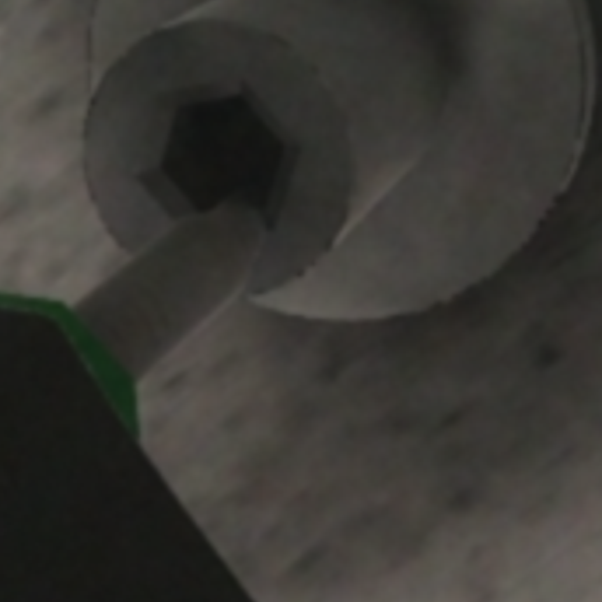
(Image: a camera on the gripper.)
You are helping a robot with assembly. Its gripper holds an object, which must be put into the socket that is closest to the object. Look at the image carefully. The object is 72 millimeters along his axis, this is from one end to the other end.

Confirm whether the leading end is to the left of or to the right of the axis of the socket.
Right
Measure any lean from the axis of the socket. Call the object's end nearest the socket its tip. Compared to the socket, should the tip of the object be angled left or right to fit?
Left.
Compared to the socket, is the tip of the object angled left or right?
Right.
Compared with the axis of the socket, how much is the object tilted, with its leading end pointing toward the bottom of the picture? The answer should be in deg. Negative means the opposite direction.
-9
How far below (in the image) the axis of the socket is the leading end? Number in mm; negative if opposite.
4
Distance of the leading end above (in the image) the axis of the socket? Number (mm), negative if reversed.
-4
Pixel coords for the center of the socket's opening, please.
[216, 161]
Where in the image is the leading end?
[248, 223]
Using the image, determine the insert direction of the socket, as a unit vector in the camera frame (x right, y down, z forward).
[0.33, -0.22, 0.92]
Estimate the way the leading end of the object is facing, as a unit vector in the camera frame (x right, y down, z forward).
[0.48, -0.35, 0.80]
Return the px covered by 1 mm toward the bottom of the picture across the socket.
12.7
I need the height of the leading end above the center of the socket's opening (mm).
4
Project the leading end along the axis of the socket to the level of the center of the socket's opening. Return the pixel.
[263, 209]
